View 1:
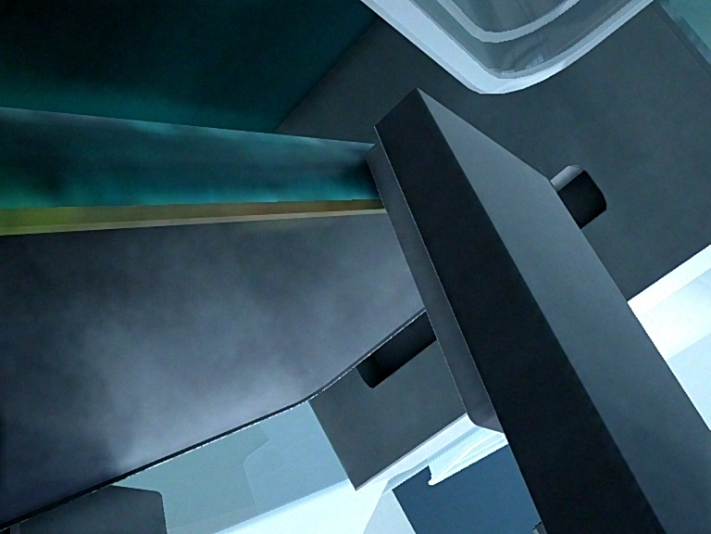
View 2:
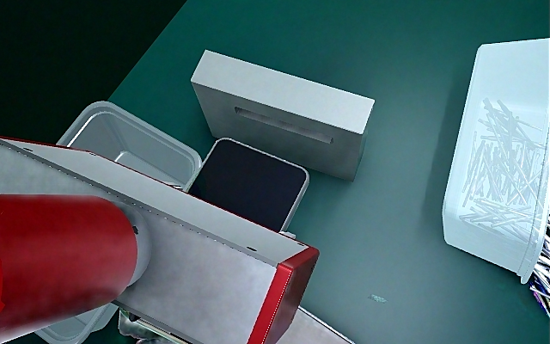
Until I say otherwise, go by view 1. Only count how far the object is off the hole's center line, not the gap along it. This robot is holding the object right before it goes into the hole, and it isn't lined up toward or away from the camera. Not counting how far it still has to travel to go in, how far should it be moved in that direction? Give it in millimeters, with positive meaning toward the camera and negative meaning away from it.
-4 mm

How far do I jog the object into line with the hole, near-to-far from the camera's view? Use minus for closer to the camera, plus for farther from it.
+4 mm

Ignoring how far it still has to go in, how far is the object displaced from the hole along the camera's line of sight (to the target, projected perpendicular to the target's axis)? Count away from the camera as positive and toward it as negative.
-4 mm

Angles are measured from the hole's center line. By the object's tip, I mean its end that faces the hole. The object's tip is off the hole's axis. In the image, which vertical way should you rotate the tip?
Down

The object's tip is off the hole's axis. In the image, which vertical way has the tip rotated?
Up

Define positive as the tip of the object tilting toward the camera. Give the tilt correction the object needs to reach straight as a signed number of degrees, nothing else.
7

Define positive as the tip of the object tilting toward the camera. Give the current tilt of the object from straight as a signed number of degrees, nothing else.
-7
